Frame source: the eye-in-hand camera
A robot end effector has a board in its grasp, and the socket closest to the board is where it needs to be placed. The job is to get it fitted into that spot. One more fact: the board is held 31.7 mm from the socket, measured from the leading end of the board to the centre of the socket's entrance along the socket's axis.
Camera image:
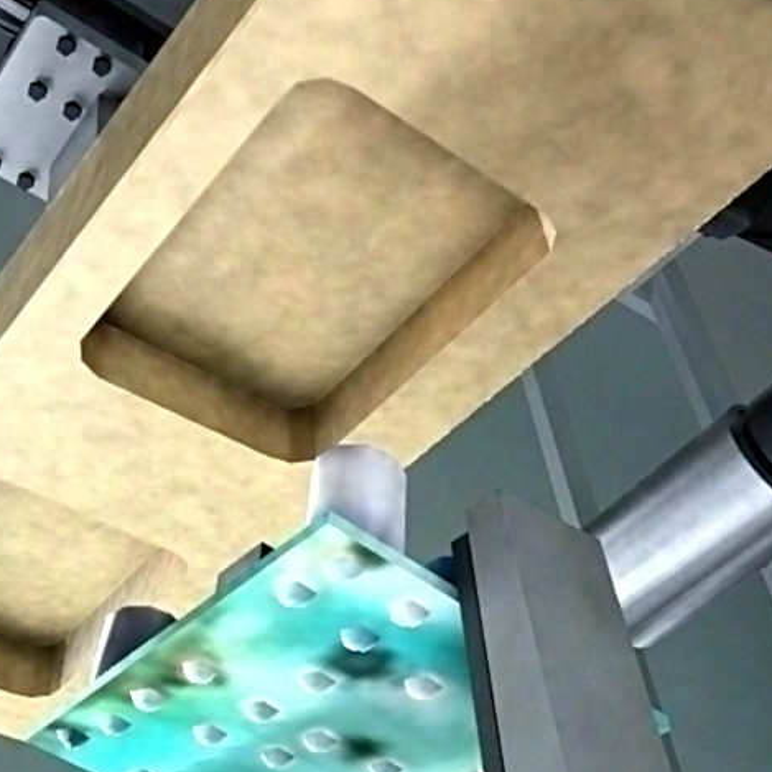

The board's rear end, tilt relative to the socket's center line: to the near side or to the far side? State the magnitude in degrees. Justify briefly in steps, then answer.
If it were straight, the board would be seen about 55° from end-on
It's seen about 54° from end-on
Its rear end leans 55 - 54 = 1° to the near side, so its leading end points to the far side
Answer: near side, 1°

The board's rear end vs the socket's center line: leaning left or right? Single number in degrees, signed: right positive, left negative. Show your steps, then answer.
Leading end at (329, 606)
10 mm back along its center line: (322, 682)
If it were straight, that would be at (334, 683)
The difference has a component of 11.6 px left
At about 9.37 px/mm, that's 11.6 / 9.37 = 1.2 mm
Its rear end leans asin(1.2 / 10) = 7° that way, so its leading end points right
Answer: -7

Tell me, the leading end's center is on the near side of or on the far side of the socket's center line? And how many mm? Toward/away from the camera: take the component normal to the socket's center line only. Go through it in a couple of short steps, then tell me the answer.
Leading end at (329, 606), socket at (306, 300)
Gap along the axis ≈ 31.7 mm
Pushed straight in, it lands at (315, 406)
Its miss has a component of 105.6 px to the far side
Scale that way ≈ 5.75 px/mm
Offset = 105.6 / 5.75 = 18.4 mm
Answer: far side, 18.4 mm

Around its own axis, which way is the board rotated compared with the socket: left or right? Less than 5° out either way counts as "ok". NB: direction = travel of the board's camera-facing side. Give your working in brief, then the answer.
Across its leading end, its midline runs from (207, 534) to (440, 671)
Matched to the socket, that would run from (204, 537) to (444, 669)
So it's rolled about 2° right
Answer: ok
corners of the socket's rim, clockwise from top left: (311, 59), (576, 233), (302, 475), (63, 361)
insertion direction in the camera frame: [0.01, -0.71, 0.71]
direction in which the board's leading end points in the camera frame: [0.14, -0.69, 0.71]
